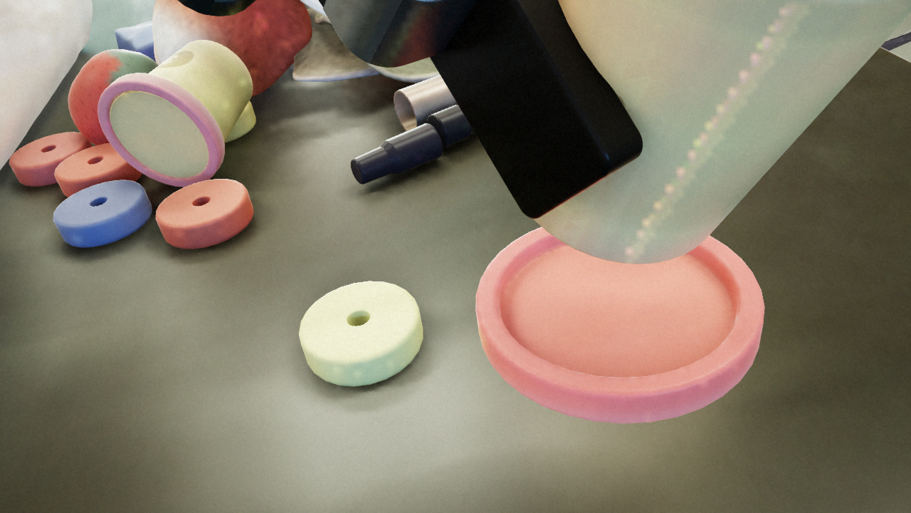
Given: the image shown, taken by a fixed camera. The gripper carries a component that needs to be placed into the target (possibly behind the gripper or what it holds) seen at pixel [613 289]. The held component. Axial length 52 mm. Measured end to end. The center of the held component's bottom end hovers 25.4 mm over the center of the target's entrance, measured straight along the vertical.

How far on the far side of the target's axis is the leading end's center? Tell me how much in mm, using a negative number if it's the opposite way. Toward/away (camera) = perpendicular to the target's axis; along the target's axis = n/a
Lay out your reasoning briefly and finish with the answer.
Leading end at (613, 175), target at (613, 289)
Gap along the axis ≈ 25.4 mm
Pushed straight in, it lands at (612, 289)
Its miss has a component of 0.4 px further from the camera
Scale that way ≈ 3.29 px/mm
Offset = 0.4 / 3.29 = 0.1 mm
Final answer: 0.1
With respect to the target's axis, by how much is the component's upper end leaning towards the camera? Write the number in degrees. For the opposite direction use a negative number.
16
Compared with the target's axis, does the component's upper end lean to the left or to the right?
Right
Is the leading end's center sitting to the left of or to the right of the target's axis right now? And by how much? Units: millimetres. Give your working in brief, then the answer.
Leading end at (613, 175), target at (613, 289)
Gap along the axis ≈ 25.4 mm
Pushed straight in, it lands at (612, 289)
Its miss has a component of 1.4 px to the left
Scale that way ≈ 5.28 px/mm
Offset = 1.4 / 5.28 = 0.3 mm
Final answer: Left, 0.3 mm
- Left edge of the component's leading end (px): (507, 155)
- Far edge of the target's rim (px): (614, 222)
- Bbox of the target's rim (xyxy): [496, 223, 739, 376]
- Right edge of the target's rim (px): (739, 292)
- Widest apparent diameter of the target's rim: 244 px
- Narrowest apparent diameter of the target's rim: 152 px
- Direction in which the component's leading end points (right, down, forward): [-0.13, 0.57, 0.82]
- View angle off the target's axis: 50°
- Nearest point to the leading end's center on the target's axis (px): (615, 176)
